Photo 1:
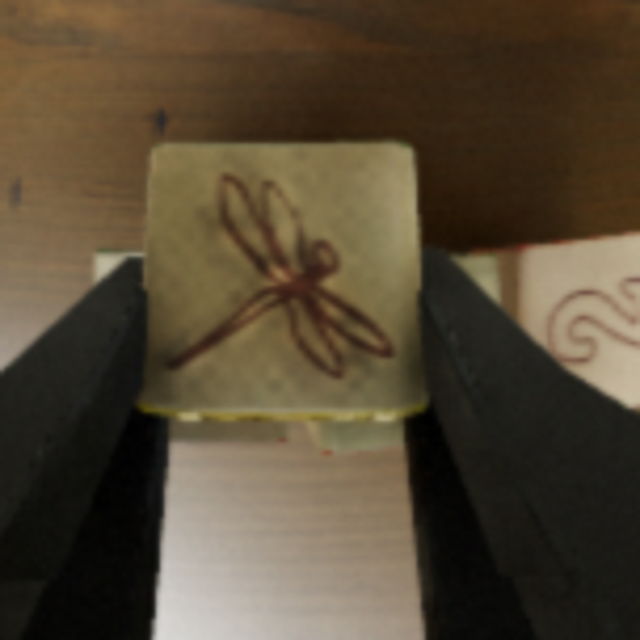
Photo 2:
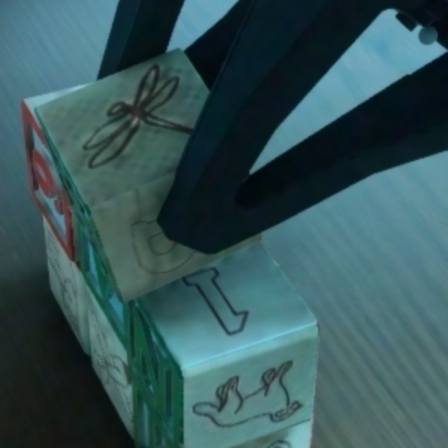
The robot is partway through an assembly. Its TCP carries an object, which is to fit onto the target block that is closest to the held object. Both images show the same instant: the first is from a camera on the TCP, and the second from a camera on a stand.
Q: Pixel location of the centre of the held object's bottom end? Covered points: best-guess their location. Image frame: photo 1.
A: (288, 316)

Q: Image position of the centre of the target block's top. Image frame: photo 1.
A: (190, 349)

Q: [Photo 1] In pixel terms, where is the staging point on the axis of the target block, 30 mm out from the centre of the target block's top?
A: (176, 376)

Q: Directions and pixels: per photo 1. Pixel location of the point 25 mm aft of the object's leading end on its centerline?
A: (282, 282)

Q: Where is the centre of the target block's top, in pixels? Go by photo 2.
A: (220, 297)

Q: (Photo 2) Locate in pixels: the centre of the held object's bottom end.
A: (165, 224)

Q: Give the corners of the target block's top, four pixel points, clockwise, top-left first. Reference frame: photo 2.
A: (121, 272), (257, 233), (321, 323), (178, 370)

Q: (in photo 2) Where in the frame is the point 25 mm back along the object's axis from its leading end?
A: (139, 139)

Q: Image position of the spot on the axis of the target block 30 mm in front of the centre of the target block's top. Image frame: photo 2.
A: (222, 179)

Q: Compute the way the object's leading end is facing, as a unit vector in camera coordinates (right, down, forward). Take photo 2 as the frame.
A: [0.10, 0.60, 0.79]

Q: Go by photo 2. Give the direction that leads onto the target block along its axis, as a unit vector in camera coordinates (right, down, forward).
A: [-0.05, 0.74, 0.68]

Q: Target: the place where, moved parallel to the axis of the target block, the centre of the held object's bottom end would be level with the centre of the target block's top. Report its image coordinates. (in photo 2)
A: (165, 261)

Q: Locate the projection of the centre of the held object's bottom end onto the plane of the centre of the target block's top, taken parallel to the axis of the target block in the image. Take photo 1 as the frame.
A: (283, 312)

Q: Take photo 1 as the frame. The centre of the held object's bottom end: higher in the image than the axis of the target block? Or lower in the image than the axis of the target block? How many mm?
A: higher, 6.0 mm

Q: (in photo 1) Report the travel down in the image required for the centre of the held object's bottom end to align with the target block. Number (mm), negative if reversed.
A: +6.0

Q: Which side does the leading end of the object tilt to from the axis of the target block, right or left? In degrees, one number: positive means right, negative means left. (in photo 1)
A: +5.3

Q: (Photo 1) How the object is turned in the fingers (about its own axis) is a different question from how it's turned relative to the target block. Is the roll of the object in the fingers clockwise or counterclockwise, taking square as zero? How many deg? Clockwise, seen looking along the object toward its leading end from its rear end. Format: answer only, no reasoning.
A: clockwise, 0.8°

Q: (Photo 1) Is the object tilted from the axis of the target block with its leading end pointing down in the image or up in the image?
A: down

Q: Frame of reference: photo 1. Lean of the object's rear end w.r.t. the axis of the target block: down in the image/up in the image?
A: up
